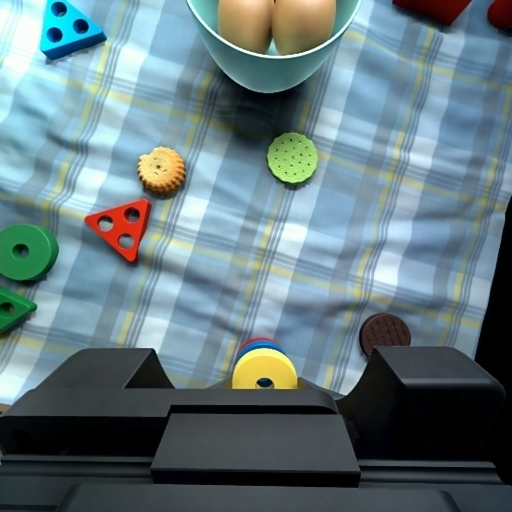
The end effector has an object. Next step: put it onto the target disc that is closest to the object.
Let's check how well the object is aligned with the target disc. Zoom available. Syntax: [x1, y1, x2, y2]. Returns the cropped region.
[180, 300, 320, 440]
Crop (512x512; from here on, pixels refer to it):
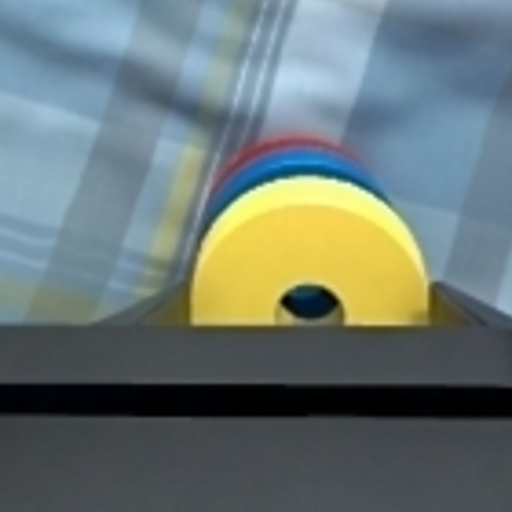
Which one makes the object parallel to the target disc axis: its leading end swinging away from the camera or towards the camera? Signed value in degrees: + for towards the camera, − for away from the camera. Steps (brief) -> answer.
If it were straight, the object would be seen about 29° from end-on
It's seen about 34° from end-on
Its tail end leans 34 - 29 = 5° away from the camera, so its leading end points towards the camera
Answer: -5
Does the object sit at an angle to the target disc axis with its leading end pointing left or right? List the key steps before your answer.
Leading end at (309, 288)
10 mm back along its center line: (309, 324)
If it were straight, that would be at (314, 318)
The difference has a component of 5.3 px left
At about 5.55 px/mm, that's 5.3 / 5.55 = 1.0 mm
Its tail end leans asin(1.0 / 10) = 6° that way, so its leading end points right
Answer: right
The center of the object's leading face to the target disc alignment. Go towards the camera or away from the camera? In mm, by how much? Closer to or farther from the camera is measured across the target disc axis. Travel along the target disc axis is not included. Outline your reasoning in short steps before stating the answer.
Leading end at (309, 288), target disc at (302, 267)
Gap along the axis ≈ 16.2 mm
Pushed straight on, it lands at (302, 246)
Its miss has a component of 20.6 px towards the camera
Scale that way ≈ 4.71 px/mm
Offset = 20.6 / 4.71 = 4.4 mm
Answer: away, 4.4 mm
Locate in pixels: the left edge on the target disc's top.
(197, 286)
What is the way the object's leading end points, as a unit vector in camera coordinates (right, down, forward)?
[0.03, -0.08, 1.00]
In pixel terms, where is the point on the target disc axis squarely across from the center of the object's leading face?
(309, 311)
